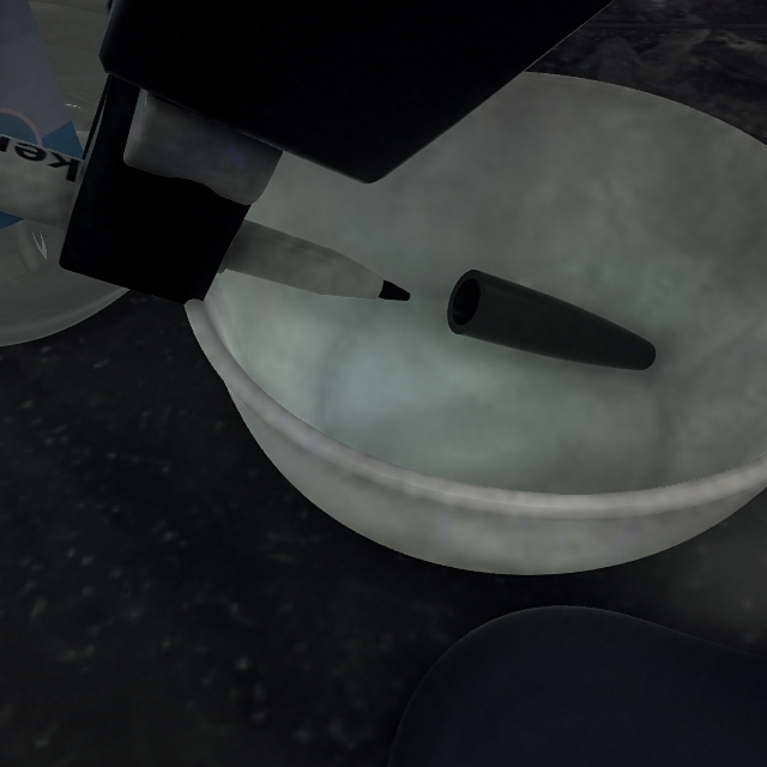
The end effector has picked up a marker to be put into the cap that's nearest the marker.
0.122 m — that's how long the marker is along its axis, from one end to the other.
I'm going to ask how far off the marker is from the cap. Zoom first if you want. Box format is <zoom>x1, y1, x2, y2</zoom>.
<zoom>250, 150, 530, 430</zoom>
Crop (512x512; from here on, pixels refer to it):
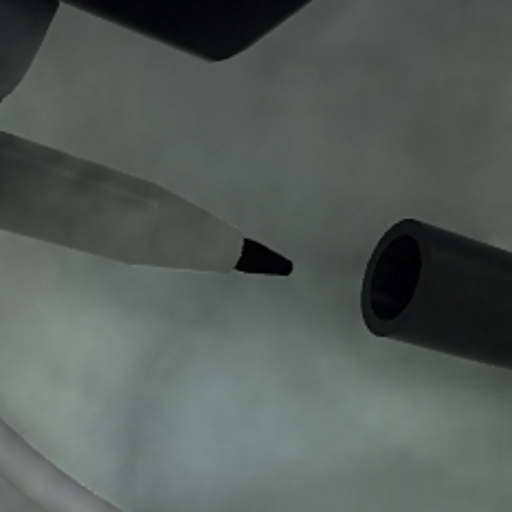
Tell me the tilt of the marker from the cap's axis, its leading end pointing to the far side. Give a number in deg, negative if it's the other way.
-0.7
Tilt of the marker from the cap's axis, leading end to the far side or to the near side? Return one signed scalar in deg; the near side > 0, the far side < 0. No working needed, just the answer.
0.7
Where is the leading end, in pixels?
(293, 269)
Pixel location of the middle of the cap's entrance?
(394, 277)
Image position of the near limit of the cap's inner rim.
(417, 284)
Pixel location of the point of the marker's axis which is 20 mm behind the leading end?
(112, 214)
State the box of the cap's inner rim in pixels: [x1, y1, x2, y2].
[370, 234, 421, 320]
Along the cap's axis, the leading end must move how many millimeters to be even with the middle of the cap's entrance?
12.0 mm
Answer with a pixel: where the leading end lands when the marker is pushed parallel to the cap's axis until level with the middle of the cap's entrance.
(390, 298)
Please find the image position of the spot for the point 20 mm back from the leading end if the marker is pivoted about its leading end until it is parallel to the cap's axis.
(112, 216)
